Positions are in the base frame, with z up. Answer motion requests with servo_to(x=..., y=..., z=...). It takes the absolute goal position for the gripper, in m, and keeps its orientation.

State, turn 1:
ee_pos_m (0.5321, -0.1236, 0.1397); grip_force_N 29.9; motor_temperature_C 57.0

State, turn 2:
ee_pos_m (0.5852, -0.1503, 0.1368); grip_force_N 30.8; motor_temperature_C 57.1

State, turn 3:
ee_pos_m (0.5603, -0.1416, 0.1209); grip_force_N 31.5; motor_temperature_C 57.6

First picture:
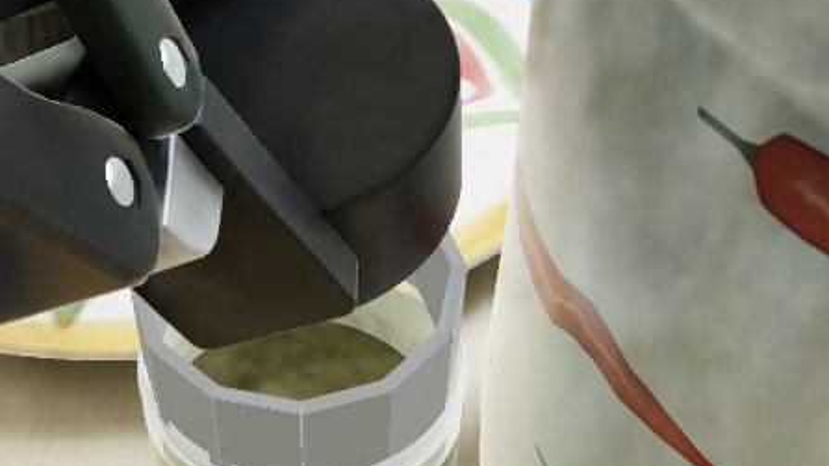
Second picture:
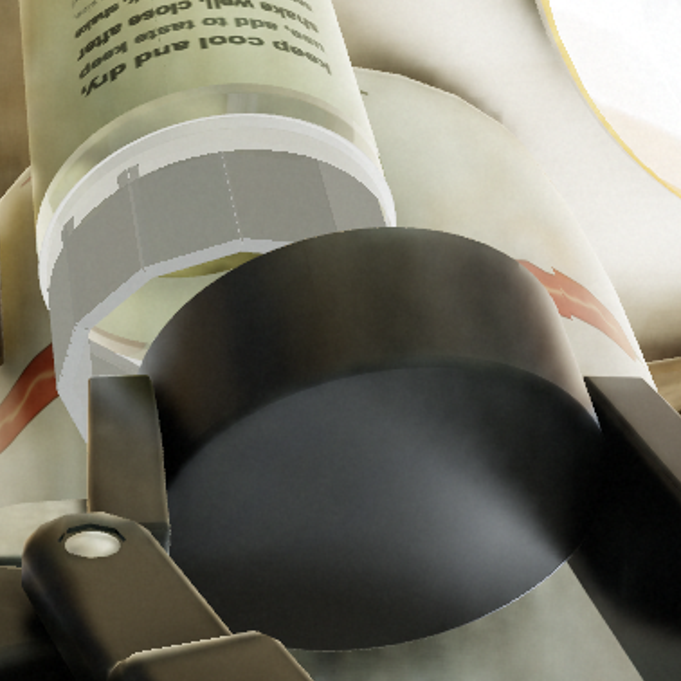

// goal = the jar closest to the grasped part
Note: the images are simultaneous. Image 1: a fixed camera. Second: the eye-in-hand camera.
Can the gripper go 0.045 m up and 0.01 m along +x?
servo_to(x=0.5703, y=-0.1416, z=0.1659)
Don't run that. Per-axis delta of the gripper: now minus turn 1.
(0.0282, -0.0180, -0.0188)
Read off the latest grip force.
31.5 N
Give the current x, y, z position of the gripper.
(0.5603, -0.1416, 0.1209)
